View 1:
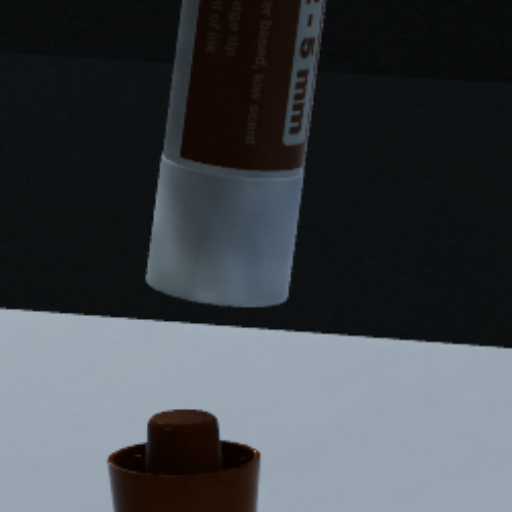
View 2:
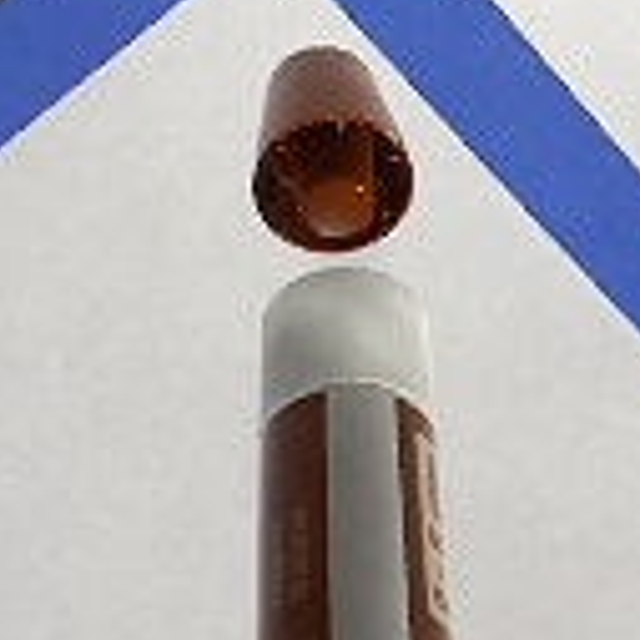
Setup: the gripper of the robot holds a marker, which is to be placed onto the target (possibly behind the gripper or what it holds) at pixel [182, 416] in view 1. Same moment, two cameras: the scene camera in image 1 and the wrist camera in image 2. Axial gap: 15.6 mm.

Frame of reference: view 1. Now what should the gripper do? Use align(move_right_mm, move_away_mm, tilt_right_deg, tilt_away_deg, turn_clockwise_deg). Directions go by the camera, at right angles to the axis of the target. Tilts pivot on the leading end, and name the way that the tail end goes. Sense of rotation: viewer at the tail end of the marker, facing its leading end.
align(-4.7, -1.7, -9, -1, 0)
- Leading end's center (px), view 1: [216, 290]
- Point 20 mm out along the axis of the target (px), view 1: [177, 259]
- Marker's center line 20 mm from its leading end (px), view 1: [236, 133]
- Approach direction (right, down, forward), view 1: [0.04, 0.97, 0.25]
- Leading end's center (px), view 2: [344, 326]
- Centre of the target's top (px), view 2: [337, 210]
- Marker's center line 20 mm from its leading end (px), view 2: [349, 468]
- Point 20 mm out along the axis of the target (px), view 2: [351, 312]
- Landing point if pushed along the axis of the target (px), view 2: [334, 247]
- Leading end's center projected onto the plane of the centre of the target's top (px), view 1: [220, 411]

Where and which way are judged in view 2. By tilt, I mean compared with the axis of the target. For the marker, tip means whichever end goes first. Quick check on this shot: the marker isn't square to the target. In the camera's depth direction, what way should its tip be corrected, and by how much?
Away from the camera, 8°

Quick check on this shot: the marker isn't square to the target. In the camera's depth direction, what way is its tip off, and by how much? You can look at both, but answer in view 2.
Toward the camera, 8°
